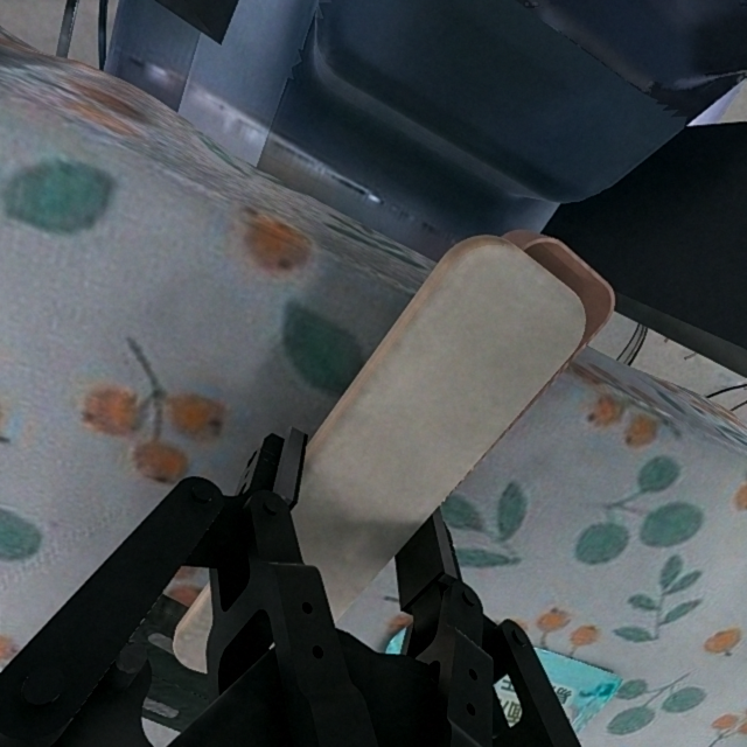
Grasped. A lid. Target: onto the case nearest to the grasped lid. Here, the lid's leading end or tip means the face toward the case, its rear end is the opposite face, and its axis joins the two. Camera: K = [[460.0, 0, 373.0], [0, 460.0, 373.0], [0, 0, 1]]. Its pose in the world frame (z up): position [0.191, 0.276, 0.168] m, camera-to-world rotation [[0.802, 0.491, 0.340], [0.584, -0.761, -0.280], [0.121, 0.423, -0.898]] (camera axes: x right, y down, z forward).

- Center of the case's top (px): (409, 469)
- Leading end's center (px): (353, 498)
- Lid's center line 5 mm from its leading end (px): (354, 507)
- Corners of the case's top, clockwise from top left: (540, 221), (629, 300), (321, 636), (232, 604)
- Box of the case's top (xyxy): [232, 221, 629, 636]
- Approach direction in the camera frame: [-0.12, -0.42, 0.90]
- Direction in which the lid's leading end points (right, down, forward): [-0.12, -0.42, 0.90]
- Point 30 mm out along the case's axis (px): (426, 524)
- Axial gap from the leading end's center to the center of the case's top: 12.4 mm
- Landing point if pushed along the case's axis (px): (350, 476)
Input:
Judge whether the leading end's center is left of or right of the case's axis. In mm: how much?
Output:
Left, 22.9 mm
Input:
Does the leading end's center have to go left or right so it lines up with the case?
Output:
Right
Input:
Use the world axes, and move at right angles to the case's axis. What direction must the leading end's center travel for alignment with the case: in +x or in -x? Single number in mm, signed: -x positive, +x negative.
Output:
-17.7
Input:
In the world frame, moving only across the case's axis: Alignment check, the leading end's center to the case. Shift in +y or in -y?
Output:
+y
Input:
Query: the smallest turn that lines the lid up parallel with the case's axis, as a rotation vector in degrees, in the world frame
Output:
[0, 0, 0]
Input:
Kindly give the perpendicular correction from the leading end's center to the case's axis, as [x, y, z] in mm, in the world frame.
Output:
[17.7, 14.8, 0.0]
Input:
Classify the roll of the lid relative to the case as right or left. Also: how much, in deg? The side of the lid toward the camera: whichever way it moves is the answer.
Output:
Left, 1 deg
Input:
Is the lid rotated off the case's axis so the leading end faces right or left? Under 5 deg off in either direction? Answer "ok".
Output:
ok
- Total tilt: 0 deg
